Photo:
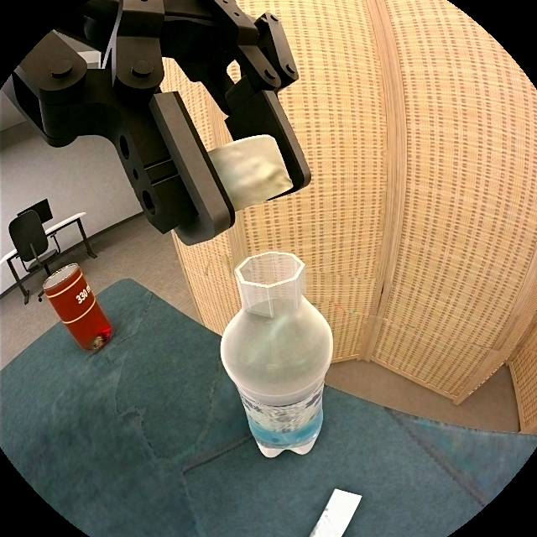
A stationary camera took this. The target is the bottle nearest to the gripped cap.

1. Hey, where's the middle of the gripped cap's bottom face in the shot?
(245, 202)

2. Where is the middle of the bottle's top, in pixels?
(269, 267)

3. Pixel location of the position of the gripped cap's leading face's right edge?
(292, 185)

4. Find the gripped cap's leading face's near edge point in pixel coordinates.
(242, 209)

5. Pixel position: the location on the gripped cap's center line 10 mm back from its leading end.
(234, 172)

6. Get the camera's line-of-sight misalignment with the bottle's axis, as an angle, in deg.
60.2

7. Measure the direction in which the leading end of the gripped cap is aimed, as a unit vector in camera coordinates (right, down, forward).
[0.33, 0.86, 0.40]

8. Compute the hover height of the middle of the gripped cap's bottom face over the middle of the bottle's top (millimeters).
26

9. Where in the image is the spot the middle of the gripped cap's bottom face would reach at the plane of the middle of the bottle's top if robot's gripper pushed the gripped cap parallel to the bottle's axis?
(256, 271)

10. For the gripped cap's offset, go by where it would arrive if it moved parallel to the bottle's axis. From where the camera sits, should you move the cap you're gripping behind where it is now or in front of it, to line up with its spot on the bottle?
Behind

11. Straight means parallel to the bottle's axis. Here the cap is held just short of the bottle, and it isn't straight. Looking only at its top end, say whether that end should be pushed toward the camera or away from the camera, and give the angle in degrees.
Toward the camera, 6.5°

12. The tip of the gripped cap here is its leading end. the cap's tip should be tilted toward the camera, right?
no

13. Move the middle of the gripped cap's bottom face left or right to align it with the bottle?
Right

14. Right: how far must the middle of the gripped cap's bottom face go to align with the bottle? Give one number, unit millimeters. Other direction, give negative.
5
